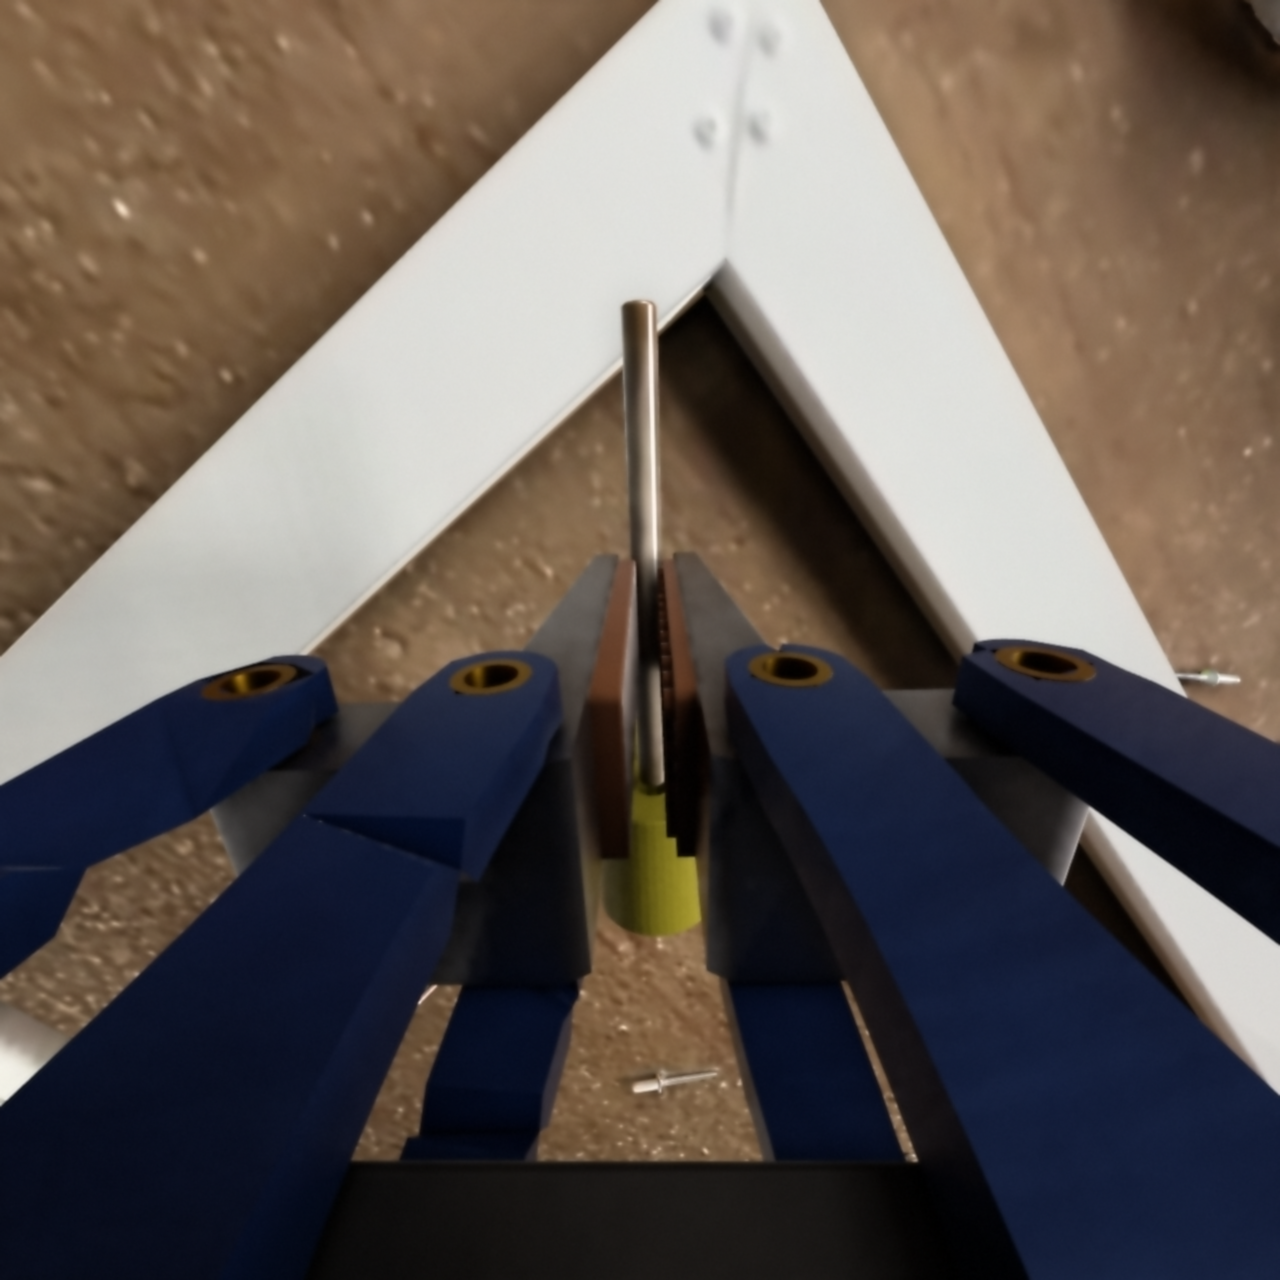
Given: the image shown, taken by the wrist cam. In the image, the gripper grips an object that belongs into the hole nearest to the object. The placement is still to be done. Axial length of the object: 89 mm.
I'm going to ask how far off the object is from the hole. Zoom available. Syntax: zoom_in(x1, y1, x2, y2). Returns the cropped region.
zoom_in(550, 650, 760, 860)
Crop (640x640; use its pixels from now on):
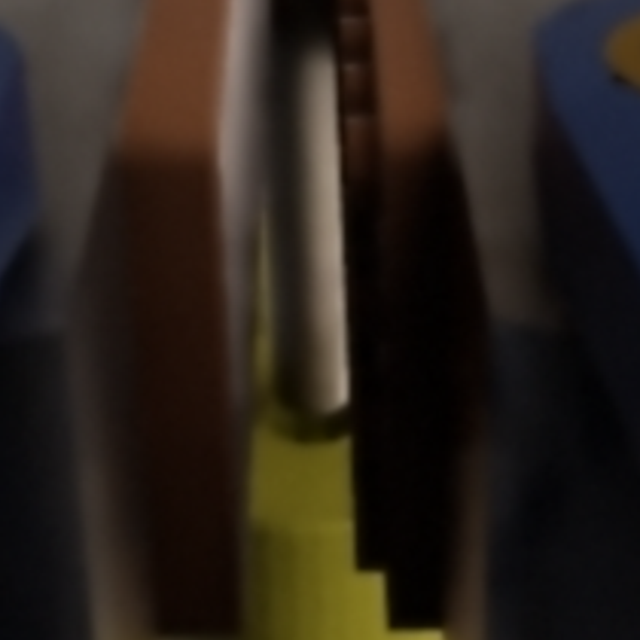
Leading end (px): (312,394)
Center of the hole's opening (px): (313,416)
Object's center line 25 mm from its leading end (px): (302,70)
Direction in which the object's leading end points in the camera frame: [0.03, 0.94, 0.33]
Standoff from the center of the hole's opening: 1.8 mm
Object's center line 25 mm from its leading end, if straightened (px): (300,61)
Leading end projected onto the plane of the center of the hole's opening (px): (312,417)
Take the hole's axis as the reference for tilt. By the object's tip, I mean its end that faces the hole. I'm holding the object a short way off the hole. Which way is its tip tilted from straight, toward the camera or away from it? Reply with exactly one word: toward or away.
away
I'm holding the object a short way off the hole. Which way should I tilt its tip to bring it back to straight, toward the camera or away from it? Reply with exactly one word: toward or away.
toward
